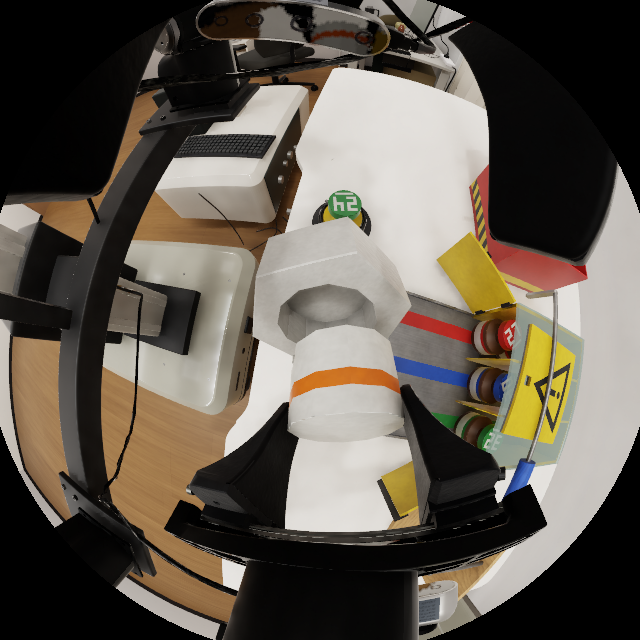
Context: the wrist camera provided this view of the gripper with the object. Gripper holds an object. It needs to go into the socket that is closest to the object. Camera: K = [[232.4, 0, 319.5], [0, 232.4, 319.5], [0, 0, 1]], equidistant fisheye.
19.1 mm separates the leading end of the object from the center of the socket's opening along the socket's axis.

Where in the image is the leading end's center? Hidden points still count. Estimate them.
(342, 356)
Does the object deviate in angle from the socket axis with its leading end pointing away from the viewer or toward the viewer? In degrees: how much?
away, 1°
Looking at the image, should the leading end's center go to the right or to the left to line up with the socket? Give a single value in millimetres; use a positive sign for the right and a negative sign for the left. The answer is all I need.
-8.2
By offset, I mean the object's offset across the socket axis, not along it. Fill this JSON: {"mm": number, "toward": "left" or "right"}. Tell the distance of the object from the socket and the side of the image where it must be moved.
{"mm": 8.2, "toward": "left"}
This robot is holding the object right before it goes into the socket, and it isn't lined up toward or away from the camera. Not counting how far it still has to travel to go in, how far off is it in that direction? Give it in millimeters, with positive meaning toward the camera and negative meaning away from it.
-12.1 mm
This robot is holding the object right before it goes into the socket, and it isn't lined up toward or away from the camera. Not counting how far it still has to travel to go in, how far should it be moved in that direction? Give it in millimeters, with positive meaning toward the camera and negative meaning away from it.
+12.1 mm
